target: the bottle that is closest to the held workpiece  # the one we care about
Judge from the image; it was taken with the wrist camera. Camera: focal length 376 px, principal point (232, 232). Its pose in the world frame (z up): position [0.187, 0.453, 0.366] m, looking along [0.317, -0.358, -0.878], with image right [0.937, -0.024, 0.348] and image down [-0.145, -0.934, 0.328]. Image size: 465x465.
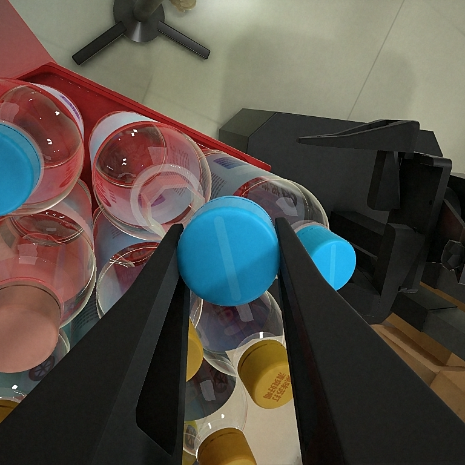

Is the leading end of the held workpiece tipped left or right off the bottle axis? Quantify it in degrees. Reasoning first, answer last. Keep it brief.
Leading end at (231, 241)
20 mm back along its center line: (227, 259)
If it were straight, that would be at (255, 265)
The difference has a component of 26.0 px left
At about 3.4 px/mm, that's 26.0 / 3.4 = 7.6 mm
Its rear end leans asin(7.6 / 20) = 22° that way, so its leading end points right
=> right, 22°

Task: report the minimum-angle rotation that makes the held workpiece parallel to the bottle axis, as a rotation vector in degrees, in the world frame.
[8, 22, 0]

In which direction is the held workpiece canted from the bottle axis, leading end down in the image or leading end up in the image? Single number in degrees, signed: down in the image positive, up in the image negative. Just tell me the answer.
7

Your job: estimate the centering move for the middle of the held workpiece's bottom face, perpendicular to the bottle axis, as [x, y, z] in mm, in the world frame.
[-10.7, 1.9, 0.0]

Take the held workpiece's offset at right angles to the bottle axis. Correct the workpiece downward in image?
No

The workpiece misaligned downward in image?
Yes

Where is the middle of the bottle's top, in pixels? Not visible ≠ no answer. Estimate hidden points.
(177, 212)

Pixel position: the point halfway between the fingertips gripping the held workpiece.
(230, 232)

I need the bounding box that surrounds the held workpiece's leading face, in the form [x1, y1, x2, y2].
[186, 195, 276, 283]

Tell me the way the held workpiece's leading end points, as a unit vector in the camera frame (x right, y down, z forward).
[0.04, -0.23, 0.97]

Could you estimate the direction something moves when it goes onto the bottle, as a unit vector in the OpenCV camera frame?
[-0.35, -0.33, 0.88]

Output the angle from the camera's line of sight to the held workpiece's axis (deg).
15°

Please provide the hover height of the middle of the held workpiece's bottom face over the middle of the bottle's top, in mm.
31.1 mm

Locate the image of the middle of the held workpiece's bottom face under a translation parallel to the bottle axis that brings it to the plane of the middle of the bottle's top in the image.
(204, 213)
